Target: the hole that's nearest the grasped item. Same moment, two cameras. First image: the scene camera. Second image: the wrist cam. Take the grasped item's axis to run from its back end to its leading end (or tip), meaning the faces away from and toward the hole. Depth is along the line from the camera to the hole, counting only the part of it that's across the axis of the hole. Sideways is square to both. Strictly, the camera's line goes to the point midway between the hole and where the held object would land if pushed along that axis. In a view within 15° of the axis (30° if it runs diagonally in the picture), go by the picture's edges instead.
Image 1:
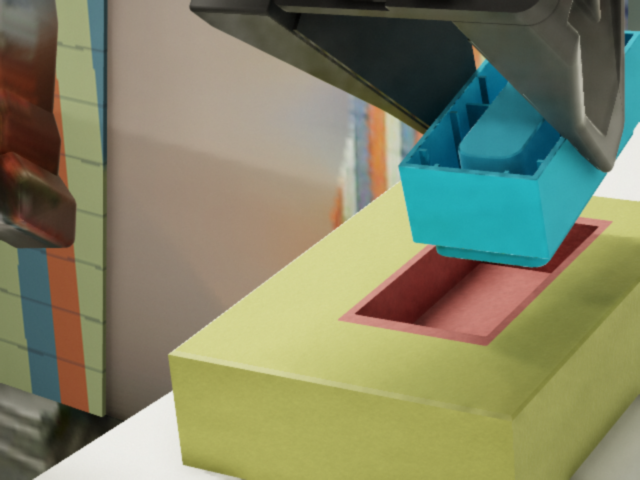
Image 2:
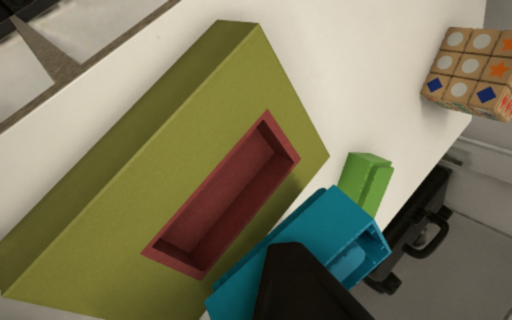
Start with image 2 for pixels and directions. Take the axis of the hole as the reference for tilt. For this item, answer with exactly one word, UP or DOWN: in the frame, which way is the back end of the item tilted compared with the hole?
DOWN

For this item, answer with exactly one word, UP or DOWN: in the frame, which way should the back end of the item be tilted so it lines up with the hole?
UP

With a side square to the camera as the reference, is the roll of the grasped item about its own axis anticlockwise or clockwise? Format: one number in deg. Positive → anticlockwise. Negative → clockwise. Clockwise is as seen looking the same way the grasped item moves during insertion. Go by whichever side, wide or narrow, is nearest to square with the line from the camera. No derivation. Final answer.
9

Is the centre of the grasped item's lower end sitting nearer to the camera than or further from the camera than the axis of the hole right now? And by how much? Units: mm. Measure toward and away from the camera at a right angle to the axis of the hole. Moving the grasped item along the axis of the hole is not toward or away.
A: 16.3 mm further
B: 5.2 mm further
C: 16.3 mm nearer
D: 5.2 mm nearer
A

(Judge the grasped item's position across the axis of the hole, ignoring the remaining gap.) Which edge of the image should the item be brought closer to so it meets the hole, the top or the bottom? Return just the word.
top

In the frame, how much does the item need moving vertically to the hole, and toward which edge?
2.2 mm, toward the top edge
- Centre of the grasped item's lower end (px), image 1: (538, 190)
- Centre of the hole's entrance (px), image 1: (481, 268)
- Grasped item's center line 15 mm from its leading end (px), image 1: (529, 132)
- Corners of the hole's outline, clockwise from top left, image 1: (353, 314), (477, 210), (599, 226), (486, 336)
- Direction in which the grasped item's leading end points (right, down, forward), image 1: [0.19, 0.83, 0.53]
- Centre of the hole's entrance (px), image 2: (232, 199)
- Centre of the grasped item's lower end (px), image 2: (280, 247)
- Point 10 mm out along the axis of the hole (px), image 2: (246, 211)
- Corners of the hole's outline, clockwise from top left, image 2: (263, 118), (294, 163), (203, 272), (151, 246)
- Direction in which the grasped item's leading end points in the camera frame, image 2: [-0.46, -0.51, 0.73]
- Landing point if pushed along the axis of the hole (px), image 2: (247, 219)
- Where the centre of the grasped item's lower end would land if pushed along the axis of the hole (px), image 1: (542, 281)

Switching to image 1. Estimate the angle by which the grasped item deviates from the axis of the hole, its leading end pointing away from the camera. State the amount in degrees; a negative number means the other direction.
10

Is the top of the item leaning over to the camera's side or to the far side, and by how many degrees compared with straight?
To the camera's side, 10 degrees.
